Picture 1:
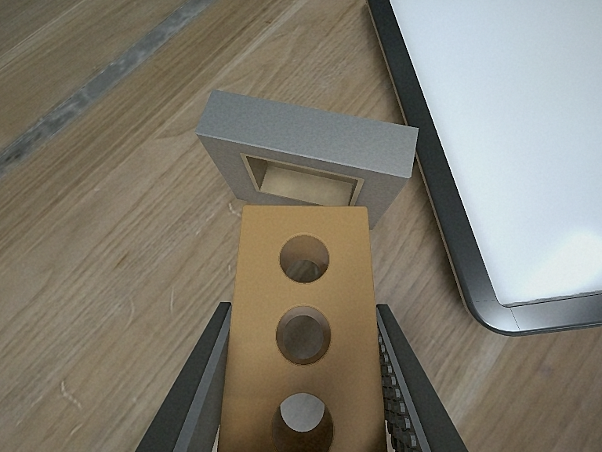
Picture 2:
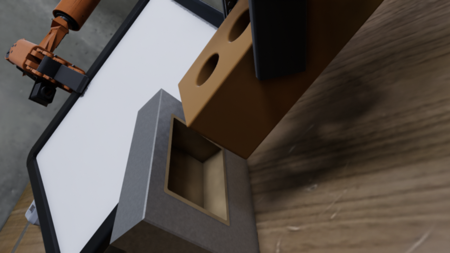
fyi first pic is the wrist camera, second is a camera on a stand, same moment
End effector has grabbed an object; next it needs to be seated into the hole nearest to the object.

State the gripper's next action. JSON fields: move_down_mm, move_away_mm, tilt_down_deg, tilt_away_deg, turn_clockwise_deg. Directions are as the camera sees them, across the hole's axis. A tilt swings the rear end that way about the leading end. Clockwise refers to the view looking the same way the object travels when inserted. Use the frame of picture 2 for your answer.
{"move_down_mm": 16.6, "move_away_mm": 1.1, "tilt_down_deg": 12, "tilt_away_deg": -9, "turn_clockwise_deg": -1}
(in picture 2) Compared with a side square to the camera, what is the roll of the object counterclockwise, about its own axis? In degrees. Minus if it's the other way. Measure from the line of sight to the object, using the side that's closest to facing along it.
24
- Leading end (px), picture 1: (304, 222)
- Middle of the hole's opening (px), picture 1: (302, 186)
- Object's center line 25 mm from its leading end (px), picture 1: (303, 274)
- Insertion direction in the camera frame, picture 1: [0.25, -0.93, 0.28]
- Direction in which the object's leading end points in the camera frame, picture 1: [0.02, -0.92, 0.38]
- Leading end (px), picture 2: (209, 120)
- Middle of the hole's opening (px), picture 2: (198, 166)
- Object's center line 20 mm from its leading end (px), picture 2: (231, 92)
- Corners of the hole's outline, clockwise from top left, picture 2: (173, 117), (222, 149), (227, 221), (167, 189)
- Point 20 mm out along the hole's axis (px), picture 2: (222, 147)
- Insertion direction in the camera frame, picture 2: [-0.70, 0.57, 0.44]
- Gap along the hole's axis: 24.7 mm
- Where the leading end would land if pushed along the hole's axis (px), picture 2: (180, 144)
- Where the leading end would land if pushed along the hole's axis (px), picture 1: (316, 177)
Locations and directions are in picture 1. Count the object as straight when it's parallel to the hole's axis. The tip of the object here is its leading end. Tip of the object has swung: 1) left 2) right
1
